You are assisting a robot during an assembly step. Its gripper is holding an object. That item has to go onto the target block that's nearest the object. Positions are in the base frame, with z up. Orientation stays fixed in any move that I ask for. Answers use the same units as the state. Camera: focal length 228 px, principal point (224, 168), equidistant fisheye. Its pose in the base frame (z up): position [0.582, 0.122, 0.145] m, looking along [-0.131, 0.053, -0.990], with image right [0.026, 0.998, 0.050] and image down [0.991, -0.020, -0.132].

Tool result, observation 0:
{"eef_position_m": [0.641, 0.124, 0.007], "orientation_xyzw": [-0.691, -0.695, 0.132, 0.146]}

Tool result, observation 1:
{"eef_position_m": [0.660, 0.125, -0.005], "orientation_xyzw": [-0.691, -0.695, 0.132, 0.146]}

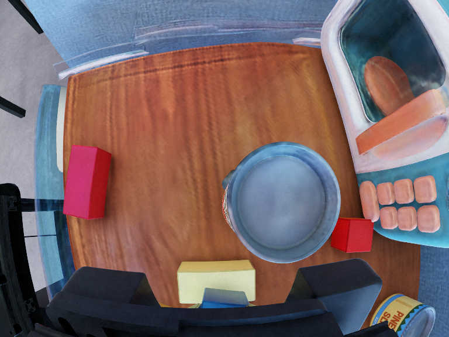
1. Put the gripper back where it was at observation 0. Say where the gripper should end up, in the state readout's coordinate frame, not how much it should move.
[0.641, 0.124, 0.007]
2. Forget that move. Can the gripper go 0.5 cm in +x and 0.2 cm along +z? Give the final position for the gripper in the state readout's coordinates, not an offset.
[0.665, 0.125, -0.003]
